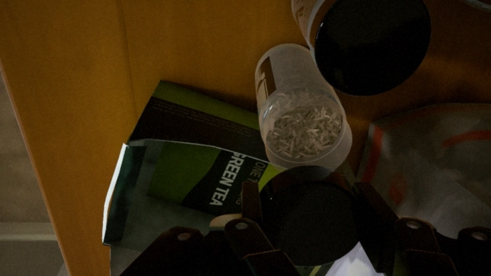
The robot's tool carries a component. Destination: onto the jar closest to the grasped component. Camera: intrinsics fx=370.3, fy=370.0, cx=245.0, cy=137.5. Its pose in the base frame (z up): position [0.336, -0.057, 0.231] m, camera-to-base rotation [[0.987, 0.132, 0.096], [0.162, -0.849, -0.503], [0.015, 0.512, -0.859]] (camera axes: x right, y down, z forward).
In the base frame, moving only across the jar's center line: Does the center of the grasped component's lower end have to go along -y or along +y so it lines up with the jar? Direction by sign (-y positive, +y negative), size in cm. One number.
-2.2
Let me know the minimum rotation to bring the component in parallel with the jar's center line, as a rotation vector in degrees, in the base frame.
[4, 2, 0]
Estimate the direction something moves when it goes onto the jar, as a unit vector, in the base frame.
[0.00, 0.00, -1.00]
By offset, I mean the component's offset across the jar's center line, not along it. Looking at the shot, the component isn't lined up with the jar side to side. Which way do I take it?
Right
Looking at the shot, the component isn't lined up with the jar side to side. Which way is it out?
Left
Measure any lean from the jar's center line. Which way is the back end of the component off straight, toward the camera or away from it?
Toward the camera, by 4.4°.
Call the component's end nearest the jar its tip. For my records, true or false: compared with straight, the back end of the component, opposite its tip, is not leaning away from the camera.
True
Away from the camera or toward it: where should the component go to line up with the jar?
Toward it
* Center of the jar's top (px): [303, 128]
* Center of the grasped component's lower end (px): [306, 208]
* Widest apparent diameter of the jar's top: 87 px
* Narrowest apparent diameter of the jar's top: 73 px
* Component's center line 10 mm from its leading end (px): [309, 223]
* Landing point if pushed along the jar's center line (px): [296, 166]
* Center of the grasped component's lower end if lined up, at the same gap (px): [315, 167]
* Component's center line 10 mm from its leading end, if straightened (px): [310, 224]
